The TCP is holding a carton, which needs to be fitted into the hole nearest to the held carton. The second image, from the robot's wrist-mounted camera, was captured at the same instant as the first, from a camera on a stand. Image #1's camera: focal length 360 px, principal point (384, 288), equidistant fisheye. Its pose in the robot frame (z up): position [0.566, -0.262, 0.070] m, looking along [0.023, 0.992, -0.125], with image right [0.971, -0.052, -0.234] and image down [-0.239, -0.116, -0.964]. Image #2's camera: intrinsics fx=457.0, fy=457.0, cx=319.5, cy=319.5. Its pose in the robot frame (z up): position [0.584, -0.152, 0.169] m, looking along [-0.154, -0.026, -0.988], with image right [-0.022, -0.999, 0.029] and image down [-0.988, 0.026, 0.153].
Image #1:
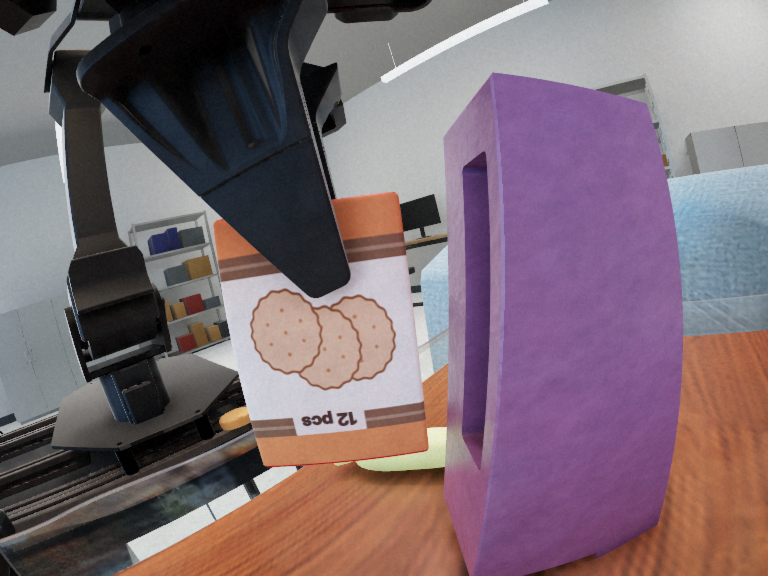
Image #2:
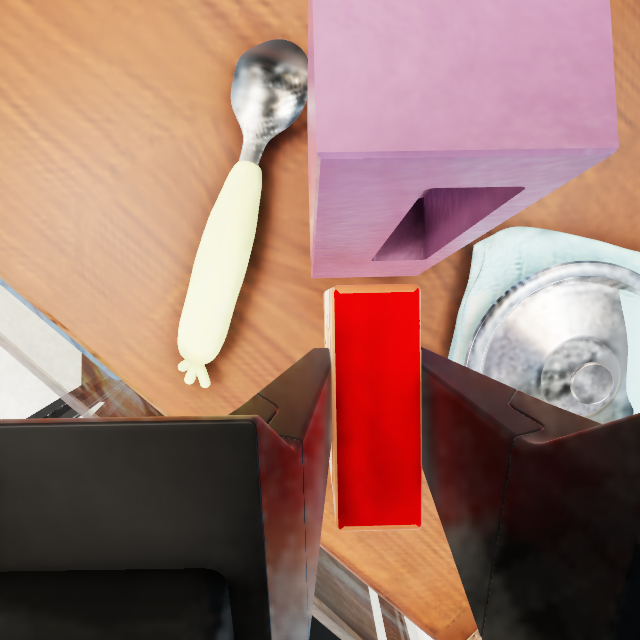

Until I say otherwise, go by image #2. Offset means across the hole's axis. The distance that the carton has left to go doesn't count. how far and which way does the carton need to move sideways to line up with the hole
18.0 mm right

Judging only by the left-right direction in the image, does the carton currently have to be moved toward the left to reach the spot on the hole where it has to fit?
No

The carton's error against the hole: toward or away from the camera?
Away

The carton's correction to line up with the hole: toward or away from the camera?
Toward

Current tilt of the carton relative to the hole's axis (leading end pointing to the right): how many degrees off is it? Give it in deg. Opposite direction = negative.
1

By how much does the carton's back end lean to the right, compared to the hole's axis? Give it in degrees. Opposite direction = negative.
-1

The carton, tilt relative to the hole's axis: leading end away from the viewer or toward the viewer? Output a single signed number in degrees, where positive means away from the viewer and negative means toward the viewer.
-6

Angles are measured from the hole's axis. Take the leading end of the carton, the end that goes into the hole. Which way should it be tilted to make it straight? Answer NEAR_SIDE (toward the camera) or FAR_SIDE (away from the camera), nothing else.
FAR_SIDE

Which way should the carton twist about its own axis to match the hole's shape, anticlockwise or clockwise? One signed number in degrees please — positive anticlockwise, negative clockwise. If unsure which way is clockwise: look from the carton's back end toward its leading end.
-1

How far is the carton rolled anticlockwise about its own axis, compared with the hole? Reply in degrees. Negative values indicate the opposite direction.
1

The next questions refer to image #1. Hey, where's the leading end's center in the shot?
(412, 325)

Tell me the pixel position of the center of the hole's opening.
(476, 317)

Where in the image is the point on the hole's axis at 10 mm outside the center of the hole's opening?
(434, 320)

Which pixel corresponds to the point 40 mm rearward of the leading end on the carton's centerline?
(271, 344)

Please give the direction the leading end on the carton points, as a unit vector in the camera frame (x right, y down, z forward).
[0.99, -0.14, 0.03]

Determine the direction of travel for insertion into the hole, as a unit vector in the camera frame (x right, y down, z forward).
[1.00, -0.04, 0.05]

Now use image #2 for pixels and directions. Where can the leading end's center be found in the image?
(358, 288)

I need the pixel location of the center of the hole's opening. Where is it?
(425, 235)

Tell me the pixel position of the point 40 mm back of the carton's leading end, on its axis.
(360, 434)

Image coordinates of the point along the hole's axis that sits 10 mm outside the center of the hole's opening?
(427, 273)

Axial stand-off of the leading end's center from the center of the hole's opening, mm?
12.8 mm

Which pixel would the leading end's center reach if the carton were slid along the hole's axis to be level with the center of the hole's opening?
(356, 240)

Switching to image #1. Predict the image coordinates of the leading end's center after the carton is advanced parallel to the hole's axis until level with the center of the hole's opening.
(457, 323)

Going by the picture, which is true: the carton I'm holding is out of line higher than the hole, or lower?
lower

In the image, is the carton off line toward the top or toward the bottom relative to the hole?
Toward the bottom
